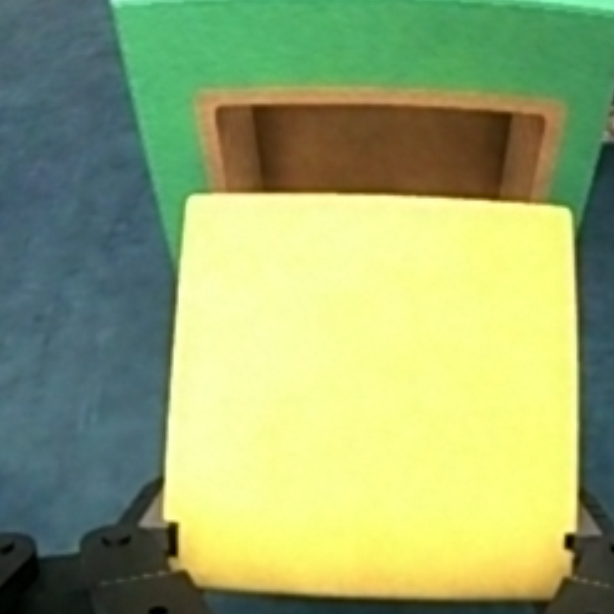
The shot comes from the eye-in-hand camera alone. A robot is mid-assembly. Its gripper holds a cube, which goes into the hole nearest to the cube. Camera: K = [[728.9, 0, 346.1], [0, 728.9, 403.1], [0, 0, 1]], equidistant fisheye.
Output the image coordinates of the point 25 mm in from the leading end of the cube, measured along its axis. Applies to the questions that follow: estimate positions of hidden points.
(371, 371)

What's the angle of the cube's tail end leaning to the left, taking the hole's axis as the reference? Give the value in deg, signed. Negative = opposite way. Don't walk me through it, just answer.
-1

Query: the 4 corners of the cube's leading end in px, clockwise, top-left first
(186, 190), (572, 204), (498, 313), (242, 304)

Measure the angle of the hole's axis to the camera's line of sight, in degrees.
42

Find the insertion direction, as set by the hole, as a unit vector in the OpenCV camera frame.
[0.06, -0.83, 0.56]

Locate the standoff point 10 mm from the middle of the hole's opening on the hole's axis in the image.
(376, 258)

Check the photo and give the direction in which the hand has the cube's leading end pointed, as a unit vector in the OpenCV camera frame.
[0.03, -0.99, 0.16]

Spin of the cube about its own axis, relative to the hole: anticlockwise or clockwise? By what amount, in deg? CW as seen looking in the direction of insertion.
1° clockwise

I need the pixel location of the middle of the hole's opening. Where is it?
(377, 230)

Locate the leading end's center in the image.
(374, 262)

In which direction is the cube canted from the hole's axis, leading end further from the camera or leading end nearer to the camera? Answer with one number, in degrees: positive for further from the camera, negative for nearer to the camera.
-25

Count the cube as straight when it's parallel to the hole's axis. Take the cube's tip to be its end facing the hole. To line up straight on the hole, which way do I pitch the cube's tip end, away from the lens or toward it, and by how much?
Away from the lens, 25°

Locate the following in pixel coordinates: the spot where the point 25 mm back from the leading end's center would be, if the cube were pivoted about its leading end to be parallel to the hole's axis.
(370, 349)

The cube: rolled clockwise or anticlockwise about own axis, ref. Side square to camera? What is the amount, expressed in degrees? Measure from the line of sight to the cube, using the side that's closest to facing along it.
1° clockwise

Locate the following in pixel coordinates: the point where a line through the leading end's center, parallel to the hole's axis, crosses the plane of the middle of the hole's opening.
(376, 215)

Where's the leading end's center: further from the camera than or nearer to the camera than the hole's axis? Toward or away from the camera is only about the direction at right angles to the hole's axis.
Nearer

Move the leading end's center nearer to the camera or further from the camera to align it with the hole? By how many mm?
4.8 mm further
